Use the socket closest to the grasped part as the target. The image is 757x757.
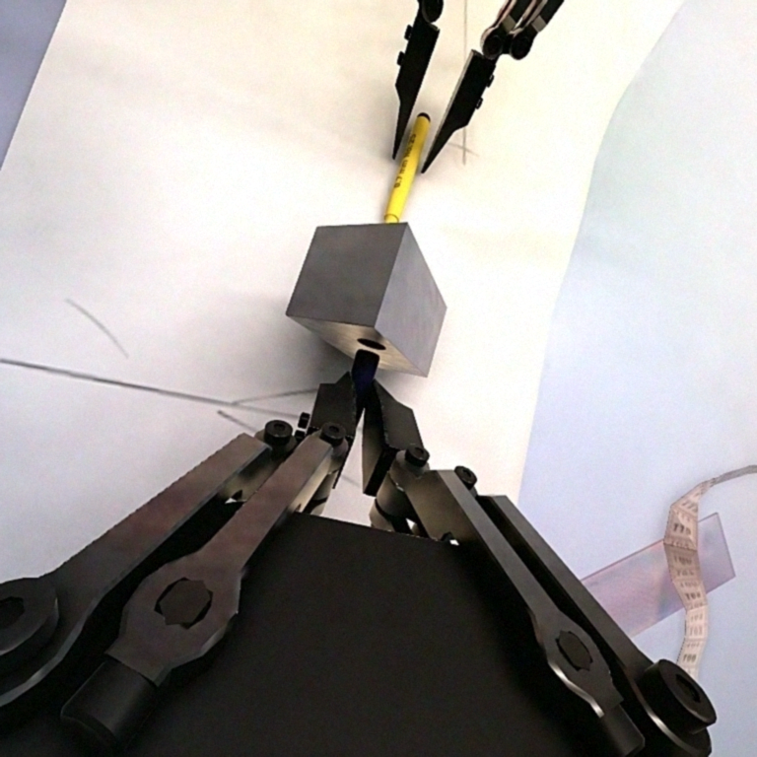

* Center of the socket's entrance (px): [371, 344]
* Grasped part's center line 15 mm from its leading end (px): [359, 384]
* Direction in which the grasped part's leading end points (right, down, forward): [0.28, -0.95, 0.13]
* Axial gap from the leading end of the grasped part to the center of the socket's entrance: 2.4 mm
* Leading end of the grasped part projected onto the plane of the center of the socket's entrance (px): [370, 348]
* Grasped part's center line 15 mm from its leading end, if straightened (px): [358, 384]
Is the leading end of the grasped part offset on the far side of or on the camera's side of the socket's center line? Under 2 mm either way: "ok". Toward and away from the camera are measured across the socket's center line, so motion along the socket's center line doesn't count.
Far side
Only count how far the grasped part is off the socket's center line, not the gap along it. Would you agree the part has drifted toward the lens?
No
